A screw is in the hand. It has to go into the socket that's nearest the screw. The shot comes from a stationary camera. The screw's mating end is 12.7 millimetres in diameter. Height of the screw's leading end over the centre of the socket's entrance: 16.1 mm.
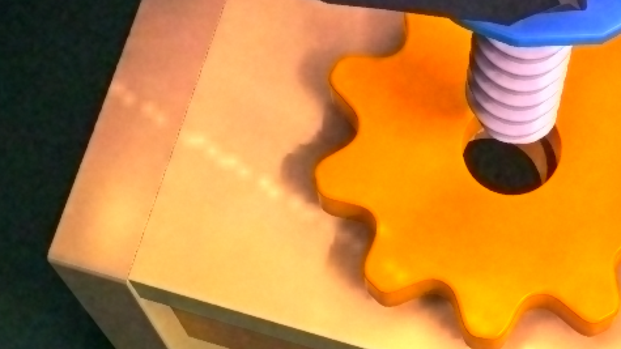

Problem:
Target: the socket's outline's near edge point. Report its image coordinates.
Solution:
[505, 194]

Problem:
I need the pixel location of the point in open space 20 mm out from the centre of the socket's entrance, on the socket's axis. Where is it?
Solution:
[517, 100]

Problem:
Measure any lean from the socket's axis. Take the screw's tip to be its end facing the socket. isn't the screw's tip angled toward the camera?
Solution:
yes

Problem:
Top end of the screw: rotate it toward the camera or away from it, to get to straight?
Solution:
Toward

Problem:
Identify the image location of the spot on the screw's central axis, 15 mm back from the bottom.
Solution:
[524, 53]

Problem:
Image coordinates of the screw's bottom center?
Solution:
[514, 109]

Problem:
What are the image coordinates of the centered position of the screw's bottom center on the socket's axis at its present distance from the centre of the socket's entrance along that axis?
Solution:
[516, 109]

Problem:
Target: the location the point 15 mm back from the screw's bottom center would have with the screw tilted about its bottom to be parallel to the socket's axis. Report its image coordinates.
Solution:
[519, 70]

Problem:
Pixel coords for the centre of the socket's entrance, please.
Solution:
[511, 147]

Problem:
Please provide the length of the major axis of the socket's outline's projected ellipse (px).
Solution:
99

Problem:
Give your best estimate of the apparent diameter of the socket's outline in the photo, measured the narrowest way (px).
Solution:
93

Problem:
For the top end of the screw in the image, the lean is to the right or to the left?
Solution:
right

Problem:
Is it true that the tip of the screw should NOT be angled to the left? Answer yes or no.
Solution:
yes

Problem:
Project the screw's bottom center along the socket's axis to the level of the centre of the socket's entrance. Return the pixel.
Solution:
[509, 147]
